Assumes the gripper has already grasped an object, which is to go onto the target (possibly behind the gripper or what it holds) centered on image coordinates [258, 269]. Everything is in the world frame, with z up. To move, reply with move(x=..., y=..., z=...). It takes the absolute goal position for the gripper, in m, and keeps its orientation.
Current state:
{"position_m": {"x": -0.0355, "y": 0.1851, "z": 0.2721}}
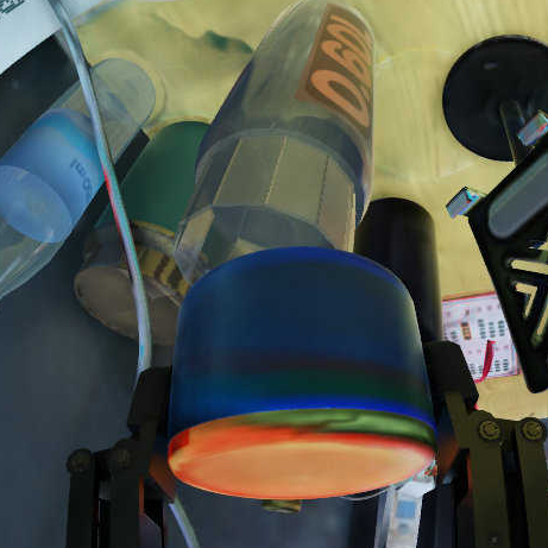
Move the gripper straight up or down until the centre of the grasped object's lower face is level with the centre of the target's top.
move(x=-0.0355, y=0.1851, z=0.2515)
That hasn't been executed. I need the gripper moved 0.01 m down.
move(x=-0.0355, y=0.1851, z=0.2621)
